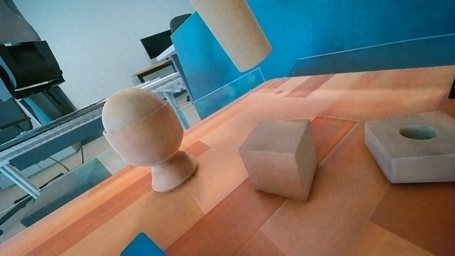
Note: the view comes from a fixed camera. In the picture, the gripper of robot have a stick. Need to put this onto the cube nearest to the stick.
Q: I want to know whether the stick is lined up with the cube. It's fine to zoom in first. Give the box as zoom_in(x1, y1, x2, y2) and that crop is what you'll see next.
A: zoom_in(150, 0, 370, 220)
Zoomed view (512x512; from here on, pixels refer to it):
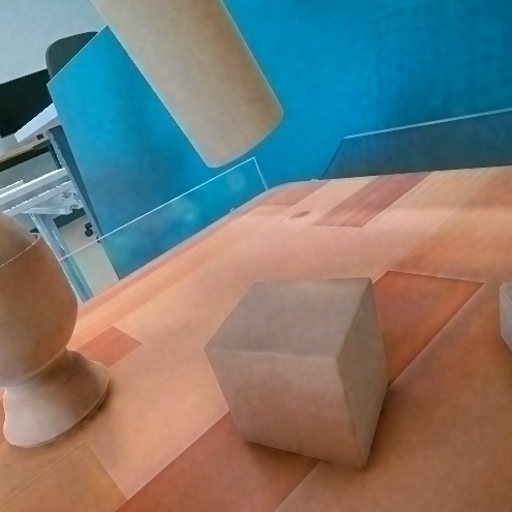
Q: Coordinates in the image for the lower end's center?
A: (244, 139)
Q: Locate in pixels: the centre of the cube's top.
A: (286, 312)
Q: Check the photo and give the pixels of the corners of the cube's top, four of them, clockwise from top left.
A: (253, 280), (372, 275), (337, 360), (200, 348)
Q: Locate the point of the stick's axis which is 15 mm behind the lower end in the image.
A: (194, 59)
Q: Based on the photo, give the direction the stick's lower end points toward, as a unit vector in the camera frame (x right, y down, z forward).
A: [0.60, 0.65, 0.47]
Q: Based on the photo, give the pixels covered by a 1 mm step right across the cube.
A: 4.7
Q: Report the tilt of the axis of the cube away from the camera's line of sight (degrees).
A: 58
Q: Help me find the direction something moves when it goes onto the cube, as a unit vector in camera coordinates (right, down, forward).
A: [0.36, 0.83, 0.42]
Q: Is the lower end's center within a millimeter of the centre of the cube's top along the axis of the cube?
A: no
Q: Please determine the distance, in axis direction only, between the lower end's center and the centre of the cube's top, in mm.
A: 37.5
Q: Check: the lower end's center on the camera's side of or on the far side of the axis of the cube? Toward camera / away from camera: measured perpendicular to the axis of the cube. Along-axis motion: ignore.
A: camera's side
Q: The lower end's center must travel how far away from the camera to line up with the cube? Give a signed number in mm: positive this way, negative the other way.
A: 2.0
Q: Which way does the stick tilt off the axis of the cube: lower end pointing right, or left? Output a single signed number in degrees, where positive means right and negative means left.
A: 15
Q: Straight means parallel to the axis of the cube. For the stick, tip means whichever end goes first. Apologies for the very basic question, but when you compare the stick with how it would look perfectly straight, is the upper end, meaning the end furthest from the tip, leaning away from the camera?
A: No
